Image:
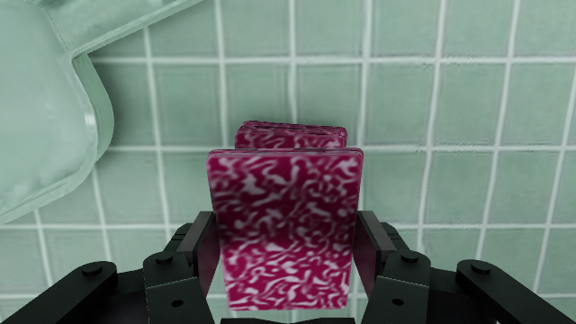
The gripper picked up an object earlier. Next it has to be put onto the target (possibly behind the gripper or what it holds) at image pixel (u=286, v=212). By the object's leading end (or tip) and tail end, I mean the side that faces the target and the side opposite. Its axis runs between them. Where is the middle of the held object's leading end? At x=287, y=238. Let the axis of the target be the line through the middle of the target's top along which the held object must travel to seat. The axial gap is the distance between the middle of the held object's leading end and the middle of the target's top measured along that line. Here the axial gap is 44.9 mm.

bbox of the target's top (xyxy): [233, 130, 345, 284]
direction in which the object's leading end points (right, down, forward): [-0.01, -0.53, 0.85]
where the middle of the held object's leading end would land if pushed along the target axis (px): x=286, y=199
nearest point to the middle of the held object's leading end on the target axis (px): x=286, y=254
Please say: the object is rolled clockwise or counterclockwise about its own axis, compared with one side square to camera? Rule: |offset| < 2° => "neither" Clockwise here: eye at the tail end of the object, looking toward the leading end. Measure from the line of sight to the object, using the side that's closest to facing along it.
neither
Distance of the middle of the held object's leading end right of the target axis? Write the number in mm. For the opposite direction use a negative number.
0.2
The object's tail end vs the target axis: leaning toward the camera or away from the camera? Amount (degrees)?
away, 16°
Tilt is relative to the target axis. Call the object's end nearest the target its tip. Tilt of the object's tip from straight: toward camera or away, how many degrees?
Toward, 16°
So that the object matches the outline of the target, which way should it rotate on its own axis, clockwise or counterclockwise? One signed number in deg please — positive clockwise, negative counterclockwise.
3
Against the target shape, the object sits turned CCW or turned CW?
CCW
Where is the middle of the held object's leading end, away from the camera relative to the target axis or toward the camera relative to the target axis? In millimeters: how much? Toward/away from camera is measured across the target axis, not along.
toward, 7.4 mm
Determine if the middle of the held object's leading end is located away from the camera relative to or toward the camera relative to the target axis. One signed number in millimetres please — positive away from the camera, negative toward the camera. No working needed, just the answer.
-7.4
